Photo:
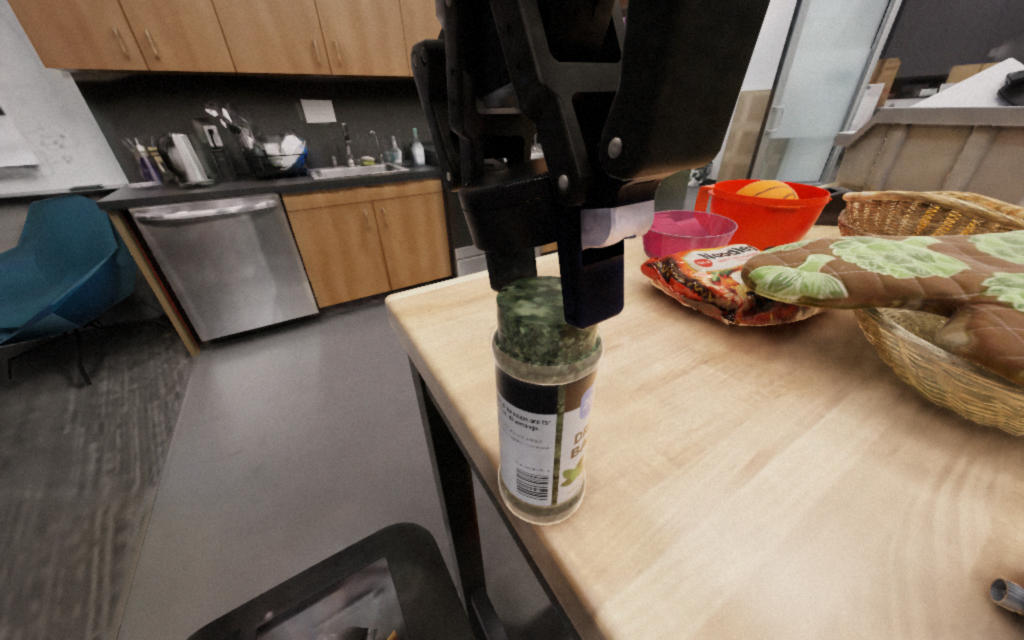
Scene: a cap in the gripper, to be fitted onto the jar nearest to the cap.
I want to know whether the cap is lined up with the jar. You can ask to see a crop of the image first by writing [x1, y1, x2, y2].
[460, 110, 730, 380]
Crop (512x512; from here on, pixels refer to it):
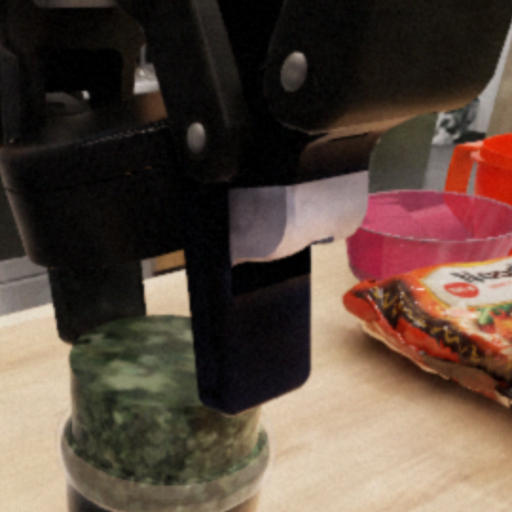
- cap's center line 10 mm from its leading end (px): (139, 166)

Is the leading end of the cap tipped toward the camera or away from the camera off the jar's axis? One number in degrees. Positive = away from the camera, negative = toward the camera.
-1.5

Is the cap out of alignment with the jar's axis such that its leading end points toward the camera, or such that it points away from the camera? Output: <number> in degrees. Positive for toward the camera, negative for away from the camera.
1.5
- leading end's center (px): (151, 218)
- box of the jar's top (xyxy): [69, 314, 267, 406]

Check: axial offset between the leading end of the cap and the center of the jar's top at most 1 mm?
no
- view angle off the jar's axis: 62.5 deg
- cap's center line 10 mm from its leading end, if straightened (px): (152, 165)

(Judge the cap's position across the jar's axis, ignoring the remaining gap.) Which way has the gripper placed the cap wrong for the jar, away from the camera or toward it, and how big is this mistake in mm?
Away from the camera, 2.4 mm.

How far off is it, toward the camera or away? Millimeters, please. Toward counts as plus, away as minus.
-2.4 mm

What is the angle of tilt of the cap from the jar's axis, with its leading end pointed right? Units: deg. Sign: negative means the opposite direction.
14.0

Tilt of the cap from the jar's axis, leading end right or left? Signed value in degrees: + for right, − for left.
14.0
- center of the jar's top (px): (166, 355)
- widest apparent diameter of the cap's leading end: 264 px
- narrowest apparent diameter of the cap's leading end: 67 px
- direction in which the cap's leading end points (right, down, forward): [0.26, 0.85, 0.46]
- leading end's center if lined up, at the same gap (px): (171, 222)
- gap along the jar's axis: 28.1 mm
